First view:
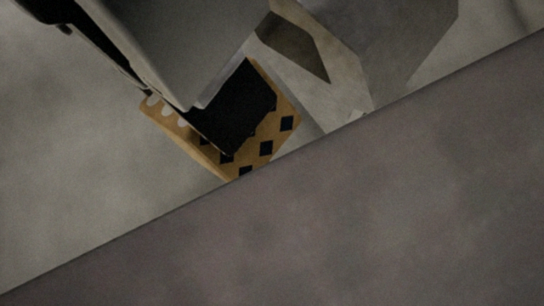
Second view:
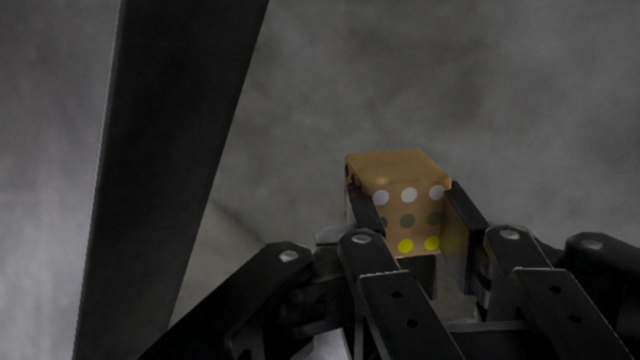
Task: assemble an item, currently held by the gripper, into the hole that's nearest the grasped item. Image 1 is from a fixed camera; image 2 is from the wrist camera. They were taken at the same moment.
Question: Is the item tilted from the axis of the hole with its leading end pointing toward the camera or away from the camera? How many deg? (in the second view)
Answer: 1 degree away
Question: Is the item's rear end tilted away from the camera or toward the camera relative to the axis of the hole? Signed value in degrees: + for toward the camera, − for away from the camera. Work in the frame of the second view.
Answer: 1
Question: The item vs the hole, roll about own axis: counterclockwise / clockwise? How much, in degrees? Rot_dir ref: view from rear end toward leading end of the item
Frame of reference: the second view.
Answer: 22 degrees counterclockwise
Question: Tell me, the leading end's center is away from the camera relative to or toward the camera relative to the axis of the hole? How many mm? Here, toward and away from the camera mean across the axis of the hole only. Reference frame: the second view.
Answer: 2 mm toward
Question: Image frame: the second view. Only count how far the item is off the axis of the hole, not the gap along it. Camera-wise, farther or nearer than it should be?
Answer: Nearer
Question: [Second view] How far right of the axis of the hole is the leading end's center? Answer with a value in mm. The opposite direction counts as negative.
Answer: -2
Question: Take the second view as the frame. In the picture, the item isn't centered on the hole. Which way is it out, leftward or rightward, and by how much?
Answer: Leftward, 2 mm
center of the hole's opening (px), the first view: [283, 38]
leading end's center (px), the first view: [252, 76]
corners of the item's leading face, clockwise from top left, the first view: [199, 33], [254, 56], [306, 119], [251, 92]
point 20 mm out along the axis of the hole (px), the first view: [241, 88]
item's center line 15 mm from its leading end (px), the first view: [220, 114]
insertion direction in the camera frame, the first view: [0.62, -0.77, 0.12]
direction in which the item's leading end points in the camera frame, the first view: [0.63, -0.76, 0.14]
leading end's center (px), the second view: [391, 238]
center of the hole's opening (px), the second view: [394, 271]
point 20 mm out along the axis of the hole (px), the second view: [396, 224]
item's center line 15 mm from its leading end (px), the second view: [393, 201]
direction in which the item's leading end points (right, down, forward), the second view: [0.01, 0.92, 0.40]
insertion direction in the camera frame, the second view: [0.01, 0.93, 0.38]
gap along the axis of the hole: 16 mm
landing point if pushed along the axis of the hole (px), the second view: [389, 274]
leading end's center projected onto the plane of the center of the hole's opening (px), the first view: [285, 36]
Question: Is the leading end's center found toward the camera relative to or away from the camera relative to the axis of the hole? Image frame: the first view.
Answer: toward
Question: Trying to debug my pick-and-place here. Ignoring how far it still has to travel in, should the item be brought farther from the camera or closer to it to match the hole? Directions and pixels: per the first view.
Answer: Farther
